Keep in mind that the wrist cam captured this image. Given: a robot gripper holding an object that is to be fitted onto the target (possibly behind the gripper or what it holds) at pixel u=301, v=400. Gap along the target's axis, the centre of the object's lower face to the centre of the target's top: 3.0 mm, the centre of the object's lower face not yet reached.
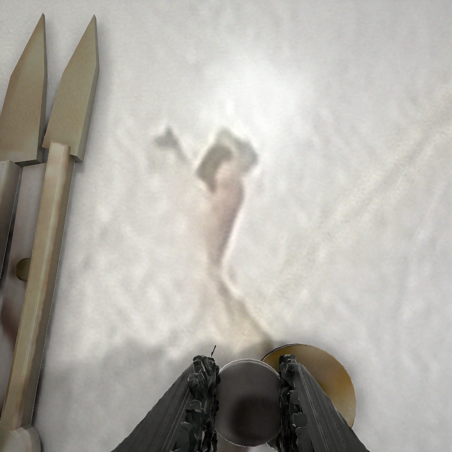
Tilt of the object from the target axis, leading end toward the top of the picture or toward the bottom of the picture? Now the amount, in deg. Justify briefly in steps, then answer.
Leading end at [247, 399]
10 mm back along its center line: [246, 412]
If it were straight, that would be at [246, 405]
The difference has a component of 6.8 px toward the bottom of the picture
At about 5.53 px/mm, that's 6.8 / 5.53 = 1.2 mm
Its back end leans asin(1.2 / 10) = 7° that way, so its leading end points toward the top of the picture
=> up, 7 degrees
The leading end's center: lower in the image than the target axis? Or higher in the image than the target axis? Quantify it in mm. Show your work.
Leading end at [247, 399], target at [301, 400]
Gap along the axis ≈ 3.0 mm
Pushed straight on, it lands at [247, 397]
Its miss has a component of 2.6 px toward the top of the picture
Scale that way ≈ 4.84 px/mm
Offset = 2.6 / 4.84 = 0.5 mm
=> higher, 0.5 mm
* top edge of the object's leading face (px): [247, 358]
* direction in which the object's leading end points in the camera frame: [0.06, 0.11, 0.99]
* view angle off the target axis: 9 degrees
